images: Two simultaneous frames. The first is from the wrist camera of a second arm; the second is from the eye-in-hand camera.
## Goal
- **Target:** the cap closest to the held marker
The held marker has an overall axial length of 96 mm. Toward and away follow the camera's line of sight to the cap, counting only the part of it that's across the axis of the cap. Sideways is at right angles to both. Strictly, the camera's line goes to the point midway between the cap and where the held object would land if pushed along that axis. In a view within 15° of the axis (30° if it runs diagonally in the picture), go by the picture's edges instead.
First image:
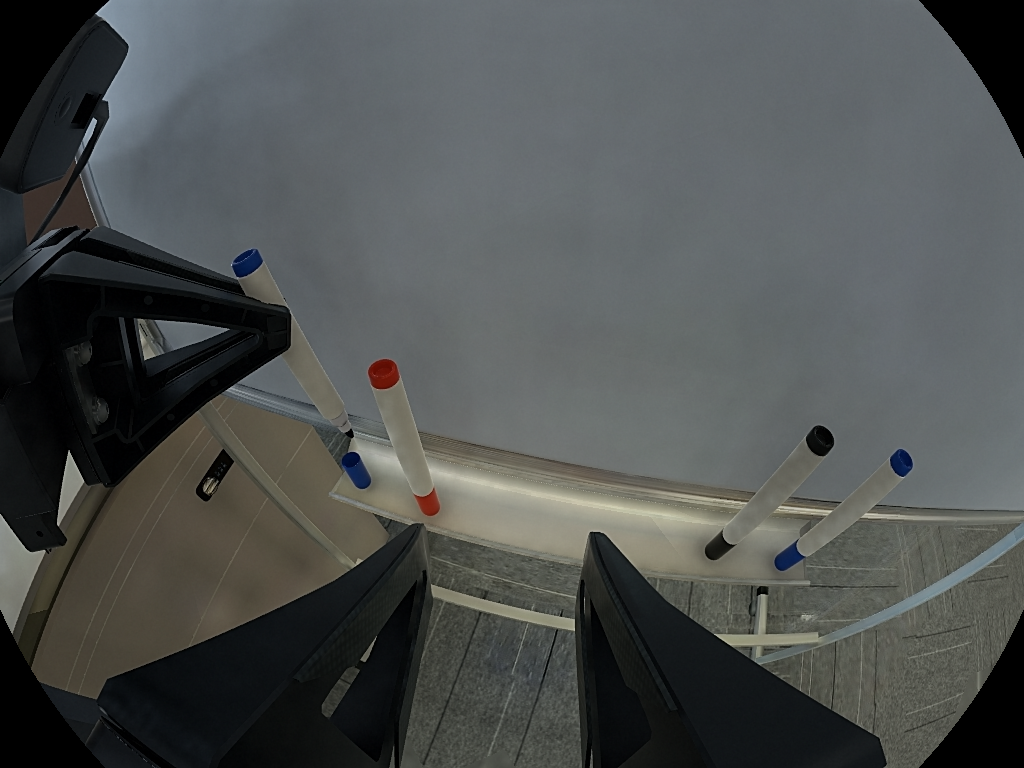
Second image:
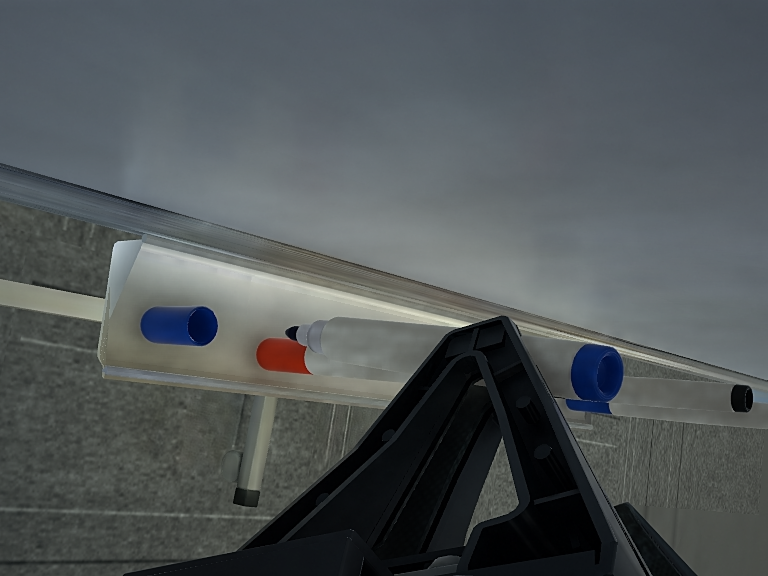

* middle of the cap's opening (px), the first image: (350, 459)
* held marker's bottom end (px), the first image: (352, 437)
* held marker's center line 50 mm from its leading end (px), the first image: (301, 359)
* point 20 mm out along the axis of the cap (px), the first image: (337, 437)
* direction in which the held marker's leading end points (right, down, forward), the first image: [0.11, 0.67, 0.74]
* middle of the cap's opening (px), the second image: (202, 326)
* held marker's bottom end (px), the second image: (287, 332)
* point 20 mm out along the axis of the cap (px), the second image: (250, 329)
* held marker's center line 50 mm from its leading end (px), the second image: (425, 350)
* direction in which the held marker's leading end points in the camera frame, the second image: [-0.68, -0.04, 0.74]
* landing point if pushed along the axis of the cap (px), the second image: (231, 328)
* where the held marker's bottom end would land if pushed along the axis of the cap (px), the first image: (367, 463)
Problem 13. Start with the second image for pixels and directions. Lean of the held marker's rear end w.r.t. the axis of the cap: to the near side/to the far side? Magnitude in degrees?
near side, 5 degrees
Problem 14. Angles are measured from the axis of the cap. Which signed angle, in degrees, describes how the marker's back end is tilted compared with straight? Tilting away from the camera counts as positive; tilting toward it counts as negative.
-5°
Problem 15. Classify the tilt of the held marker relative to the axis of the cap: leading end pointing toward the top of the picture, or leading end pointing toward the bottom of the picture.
up
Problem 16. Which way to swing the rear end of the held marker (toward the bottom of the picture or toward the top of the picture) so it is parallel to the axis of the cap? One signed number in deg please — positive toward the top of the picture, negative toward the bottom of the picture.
2
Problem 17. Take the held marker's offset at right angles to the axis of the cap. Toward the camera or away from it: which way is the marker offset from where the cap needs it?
Away
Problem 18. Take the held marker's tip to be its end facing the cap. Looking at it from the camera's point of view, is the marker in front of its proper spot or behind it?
behind
